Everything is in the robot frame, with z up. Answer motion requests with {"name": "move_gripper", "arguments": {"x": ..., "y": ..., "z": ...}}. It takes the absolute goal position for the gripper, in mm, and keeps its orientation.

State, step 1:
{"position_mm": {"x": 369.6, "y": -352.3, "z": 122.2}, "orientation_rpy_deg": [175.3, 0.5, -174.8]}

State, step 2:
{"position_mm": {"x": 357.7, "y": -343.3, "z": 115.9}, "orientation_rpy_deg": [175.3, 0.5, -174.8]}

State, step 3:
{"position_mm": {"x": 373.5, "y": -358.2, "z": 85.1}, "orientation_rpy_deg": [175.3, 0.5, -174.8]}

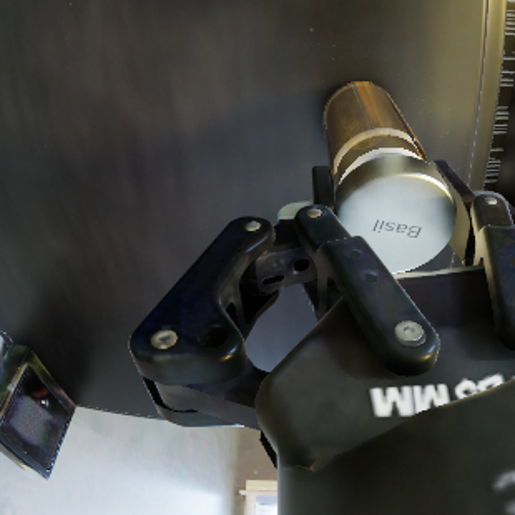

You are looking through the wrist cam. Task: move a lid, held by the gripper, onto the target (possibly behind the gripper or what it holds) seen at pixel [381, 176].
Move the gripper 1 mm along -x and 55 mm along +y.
{"name": "move_gripper", "arguments": {"x": 372.5, "y": -303.2, "z": 85.1}}
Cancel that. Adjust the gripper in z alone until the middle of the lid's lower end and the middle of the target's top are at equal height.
{"name": "move_gripper", "arguments": {"x": 373.5, "y": -358.2, "z": 56.2}}
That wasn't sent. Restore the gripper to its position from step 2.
{"name": "move_gripper", "arguments": {"x": 357.7, "y": -343.3, "z": 115.9}}
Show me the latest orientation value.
[175.3, 0.5, -174.8]
